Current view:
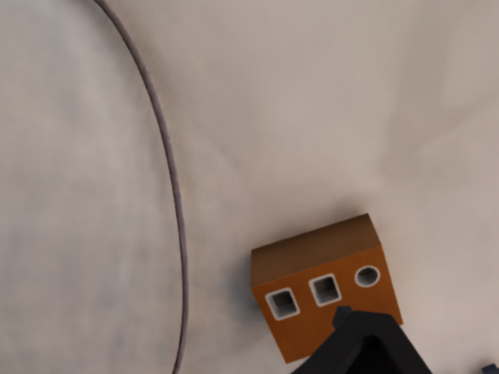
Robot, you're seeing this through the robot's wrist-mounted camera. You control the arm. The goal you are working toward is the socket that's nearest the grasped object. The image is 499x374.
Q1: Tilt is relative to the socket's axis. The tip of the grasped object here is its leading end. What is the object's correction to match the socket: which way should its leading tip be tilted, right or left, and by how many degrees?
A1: Right, 13.4 degrees
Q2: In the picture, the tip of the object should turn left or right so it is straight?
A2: right
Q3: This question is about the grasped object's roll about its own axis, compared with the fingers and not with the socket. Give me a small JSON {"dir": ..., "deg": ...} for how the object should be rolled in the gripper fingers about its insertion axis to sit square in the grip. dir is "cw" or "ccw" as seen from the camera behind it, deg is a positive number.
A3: {"dir": "ccw", "deg": 12.0}
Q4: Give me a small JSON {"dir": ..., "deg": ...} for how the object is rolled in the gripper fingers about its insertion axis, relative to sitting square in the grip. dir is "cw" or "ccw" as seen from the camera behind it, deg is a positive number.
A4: {"dir": "cw", "deg": 12.0}
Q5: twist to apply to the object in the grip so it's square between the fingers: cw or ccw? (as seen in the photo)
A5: ccw
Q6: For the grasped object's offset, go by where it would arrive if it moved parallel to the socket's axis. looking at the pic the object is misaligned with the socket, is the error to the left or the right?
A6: to the right
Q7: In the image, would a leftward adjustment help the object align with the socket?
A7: Yes
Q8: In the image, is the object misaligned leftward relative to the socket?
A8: No
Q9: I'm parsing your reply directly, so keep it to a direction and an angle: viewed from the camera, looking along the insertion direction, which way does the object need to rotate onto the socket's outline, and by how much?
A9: counterclockwise 30.8°
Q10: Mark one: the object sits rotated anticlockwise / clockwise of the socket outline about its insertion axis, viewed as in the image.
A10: clockwise
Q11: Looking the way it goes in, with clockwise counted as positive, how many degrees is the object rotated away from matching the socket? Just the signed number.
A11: +30.8
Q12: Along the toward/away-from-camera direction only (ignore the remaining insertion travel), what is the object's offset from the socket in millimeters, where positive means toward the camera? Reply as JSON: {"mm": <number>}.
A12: {"mm": 2}
